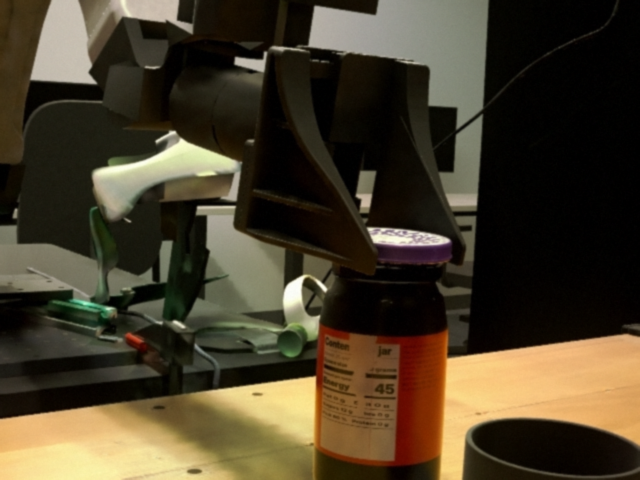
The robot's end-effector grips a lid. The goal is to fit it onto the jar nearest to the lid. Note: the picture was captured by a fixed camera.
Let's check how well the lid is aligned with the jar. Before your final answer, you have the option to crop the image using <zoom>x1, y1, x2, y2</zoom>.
<zoom>300, 190, 540, 430</zoom>
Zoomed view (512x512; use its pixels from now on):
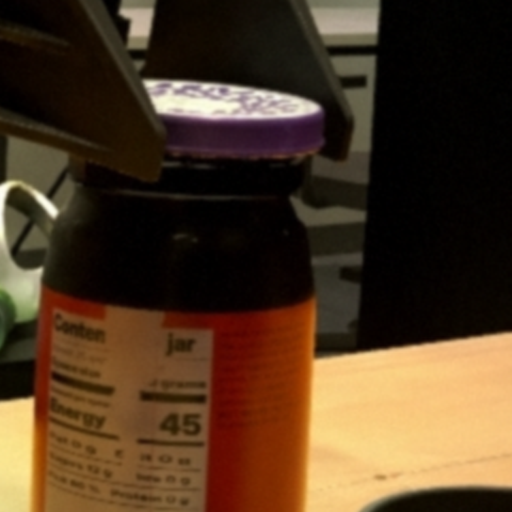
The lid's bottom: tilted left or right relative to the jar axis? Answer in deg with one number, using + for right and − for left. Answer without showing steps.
-1
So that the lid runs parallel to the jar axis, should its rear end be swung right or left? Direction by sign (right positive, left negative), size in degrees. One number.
-1
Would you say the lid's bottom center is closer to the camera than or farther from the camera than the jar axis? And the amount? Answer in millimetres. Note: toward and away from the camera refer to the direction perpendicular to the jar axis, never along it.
Unclear from this view: somewhere between 24.0 mm closer and 6.0 mm closer. I'd look again from closer, or from another side.
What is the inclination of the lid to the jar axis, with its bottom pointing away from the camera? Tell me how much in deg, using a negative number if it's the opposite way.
+2
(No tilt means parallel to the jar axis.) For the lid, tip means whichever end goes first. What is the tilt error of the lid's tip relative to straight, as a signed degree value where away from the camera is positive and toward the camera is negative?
+2°
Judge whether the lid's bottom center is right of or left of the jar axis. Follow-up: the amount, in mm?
0.6 mm right
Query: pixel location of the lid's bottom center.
(190, 134)
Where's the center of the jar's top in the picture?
(186, 151)
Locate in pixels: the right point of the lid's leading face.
(324, 144)
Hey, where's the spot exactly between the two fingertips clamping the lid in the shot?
(262, 147)
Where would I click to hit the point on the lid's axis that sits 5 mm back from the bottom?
(191, 115)
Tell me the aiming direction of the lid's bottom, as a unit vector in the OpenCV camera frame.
[-0.06, 0.99, 0.14]
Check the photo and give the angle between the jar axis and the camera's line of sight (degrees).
83
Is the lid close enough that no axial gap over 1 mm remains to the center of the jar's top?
No
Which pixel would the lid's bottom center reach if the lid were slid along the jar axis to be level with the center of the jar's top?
(188, 158)
